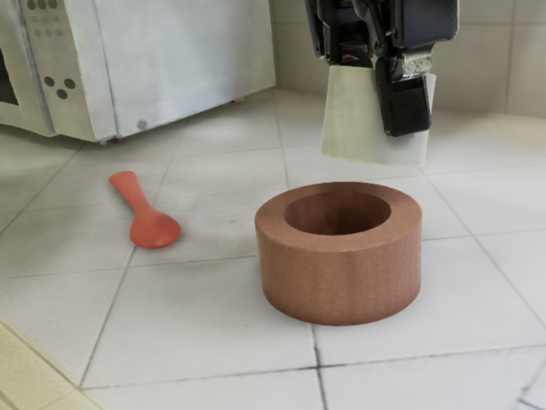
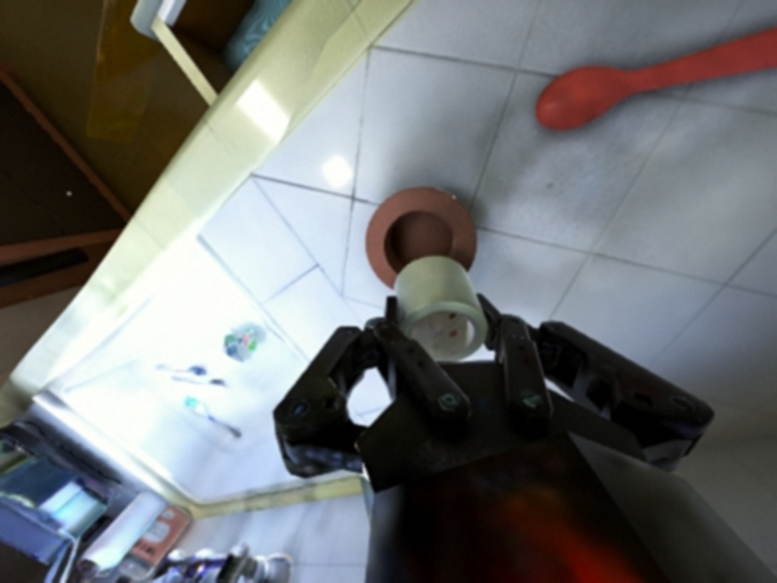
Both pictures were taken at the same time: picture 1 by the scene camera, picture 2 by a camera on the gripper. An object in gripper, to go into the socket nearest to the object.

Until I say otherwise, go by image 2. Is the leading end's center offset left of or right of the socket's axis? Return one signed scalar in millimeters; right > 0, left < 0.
+15.0

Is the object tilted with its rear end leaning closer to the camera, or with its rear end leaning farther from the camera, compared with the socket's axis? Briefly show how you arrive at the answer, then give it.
Leading end at (431, 288)
30 mm back along its center line: (437, 315)
If it were straight, that would be at (429, 307)
The difference has a component of 8.4 px farther from the camera
At about 1.34 px/mm, that's 8.4 / 1.34 = 6.3 mm
Its rear end leans asin(6.3 / 30) = 12° that way, so its leading end points closer to the camera
=> Farther

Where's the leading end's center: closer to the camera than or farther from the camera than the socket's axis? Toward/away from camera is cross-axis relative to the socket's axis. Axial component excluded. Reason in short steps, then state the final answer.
Image 2: leading end at (431, 288), socket at (418, 247)
Image 1: leading end at (371, 159), socket at (336, 211)
Let g be the gap along the axis, d the offset away from image 2's camera, and s the offset to the right in image 2
s ≈ 15.0 mm
In image 2 it looks 26.3 mm out along the axis: 0.26 g + 0.96 d - 0.14 s = 26.3
In image 1 it looks 27.6 mm out along the axis: 0.91 g + 0.09 d + 0.4 s = 27.6
Solving: g = 21.4 mm, d = 23.8 mm
=> Farther

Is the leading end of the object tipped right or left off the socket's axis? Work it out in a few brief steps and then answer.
Leading end at (431, 288)
30 mm back along its center line: (437, 315)
If it were straight, that would be at (429, 307)
The difference has a component of 9.4 px right
At about 1.55 px/mm, that's 9.4 / 1.55 = 6.1 mm
Its rear end leans asin(6.1 / 30) = 12° that way, so its leading end points left
=> Left
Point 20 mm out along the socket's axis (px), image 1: (335, 176)
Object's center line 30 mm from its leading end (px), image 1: (378, 104)
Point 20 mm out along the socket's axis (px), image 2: (416, 254)
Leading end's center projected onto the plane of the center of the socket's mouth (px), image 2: (431, 278)
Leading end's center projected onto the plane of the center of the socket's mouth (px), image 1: (371, 195)
